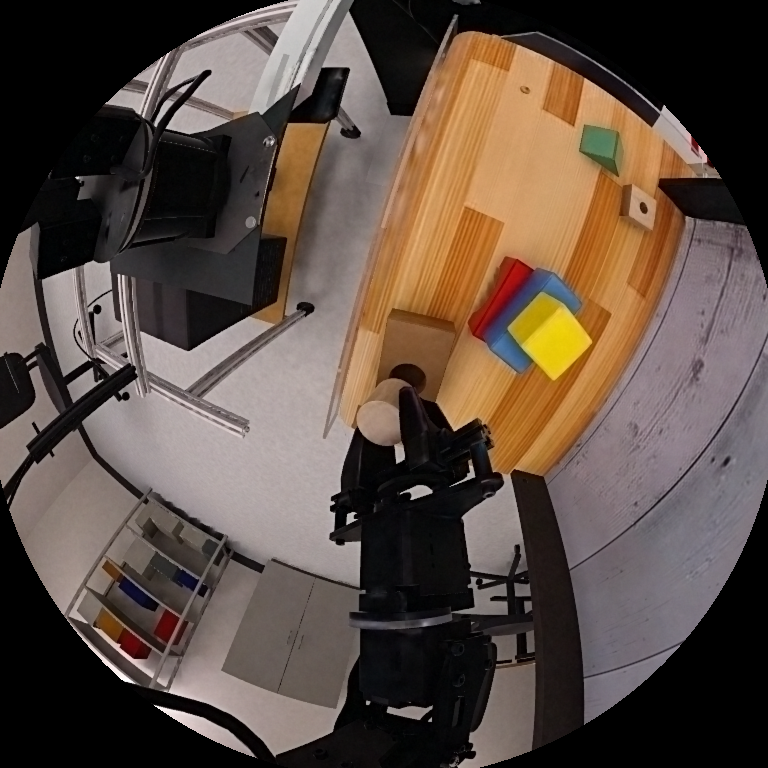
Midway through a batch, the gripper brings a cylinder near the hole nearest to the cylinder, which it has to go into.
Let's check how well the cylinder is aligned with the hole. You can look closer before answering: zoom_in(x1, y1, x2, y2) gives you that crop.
zoom_in(330, 320, 490, 480)
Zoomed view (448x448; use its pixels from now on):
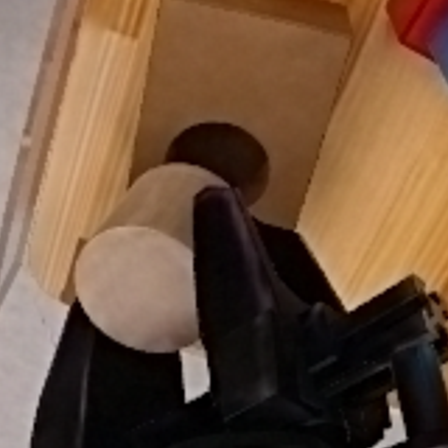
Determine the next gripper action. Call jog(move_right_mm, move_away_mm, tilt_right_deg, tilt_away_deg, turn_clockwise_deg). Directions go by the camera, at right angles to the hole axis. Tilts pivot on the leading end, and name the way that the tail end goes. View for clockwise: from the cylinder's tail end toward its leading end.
jog(5.0, 7.7, 9, 4, 0)
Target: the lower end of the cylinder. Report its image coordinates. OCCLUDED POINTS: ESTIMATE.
(185, 221)
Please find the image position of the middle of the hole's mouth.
(216, 170)
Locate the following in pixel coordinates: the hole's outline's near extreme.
(226, 122)
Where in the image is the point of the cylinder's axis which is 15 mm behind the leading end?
(165, 254)
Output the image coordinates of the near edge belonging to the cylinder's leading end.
(196, 165)
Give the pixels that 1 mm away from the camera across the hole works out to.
3.2
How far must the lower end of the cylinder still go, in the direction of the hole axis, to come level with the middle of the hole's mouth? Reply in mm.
38.7 mm
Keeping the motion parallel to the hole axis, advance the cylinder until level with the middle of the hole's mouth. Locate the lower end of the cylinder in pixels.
(203, 141)
